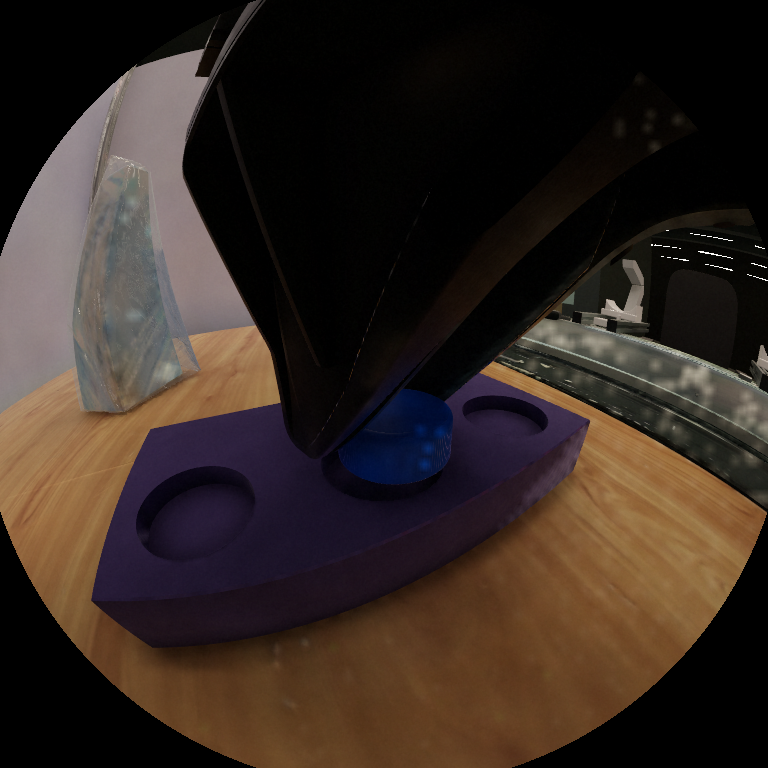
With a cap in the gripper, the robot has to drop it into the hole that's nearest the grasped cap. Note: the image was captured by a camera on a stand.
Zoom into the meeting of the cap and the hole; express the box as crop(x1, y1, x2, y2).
crop(260, 320, 530, 590)
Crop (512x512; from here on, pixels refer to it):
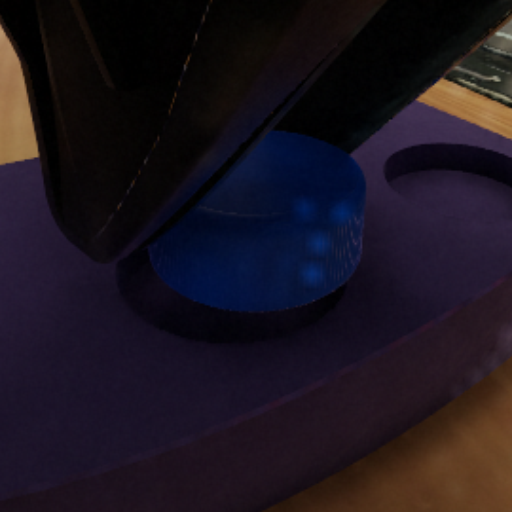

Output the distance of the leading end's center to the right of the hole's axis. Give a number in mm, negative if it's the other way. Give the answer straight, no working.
3.4

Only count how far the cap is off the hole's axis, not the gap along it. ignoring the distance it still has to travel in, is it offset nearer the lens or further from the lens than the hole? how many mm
nearer the lens, 3.5 mm

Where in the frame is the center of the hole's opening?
[232, 261]

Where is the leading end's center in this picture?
[255, 242]

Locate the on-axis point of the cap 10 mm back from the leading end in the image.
[255, 181]

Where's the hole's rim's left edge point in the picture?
[117, 259]

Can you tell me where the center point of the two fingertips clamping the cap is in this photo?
[254, 215]

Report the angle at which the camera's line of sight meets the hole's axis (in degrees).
54

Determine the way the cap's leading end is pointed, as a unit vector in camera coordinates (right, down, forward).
[0.02, 0.93, 0.36]

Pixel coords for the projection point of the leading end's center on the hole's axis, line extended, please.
[231, 229]

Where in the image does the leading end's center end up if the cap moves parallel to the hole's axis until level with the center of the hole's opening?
[254, 275]
